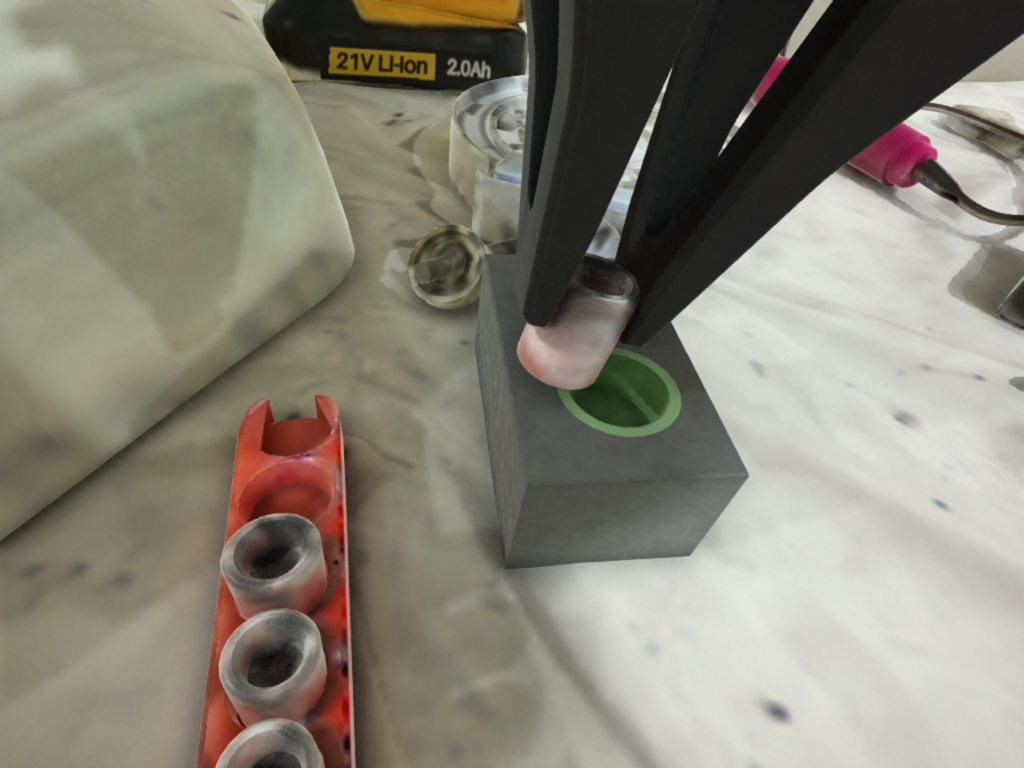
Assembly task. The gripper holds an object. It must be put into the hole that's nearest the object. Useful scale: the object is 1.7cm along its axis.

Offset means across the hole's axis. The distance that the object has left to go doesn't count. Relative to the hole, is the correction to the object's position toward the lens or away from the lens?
Away from the lens

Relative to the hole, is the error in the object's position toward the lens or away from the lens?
Toward the lens

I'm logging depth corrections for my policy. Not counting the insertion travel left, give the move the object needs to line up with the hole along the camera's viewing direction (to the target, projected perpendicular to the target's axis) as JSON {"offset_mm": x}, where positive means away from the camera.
{"offset_mm": 5}

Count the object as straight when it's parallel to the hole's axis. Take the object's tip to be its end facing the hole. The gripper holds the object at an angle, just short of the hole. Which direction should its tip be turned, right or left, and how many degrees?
Right, 8 degrees

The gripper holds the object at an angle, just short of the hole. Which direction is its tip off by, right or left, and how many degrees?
Left, 8 degrees

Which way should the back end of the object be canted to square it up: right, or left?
It should be canted left.

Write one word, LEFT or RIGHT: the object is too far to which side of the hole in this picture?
LEFT

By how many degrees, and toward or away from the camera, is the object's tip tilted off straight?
7 degrees, toward the camera.

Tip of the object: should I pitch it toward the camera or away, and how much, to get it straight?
Away, 7°
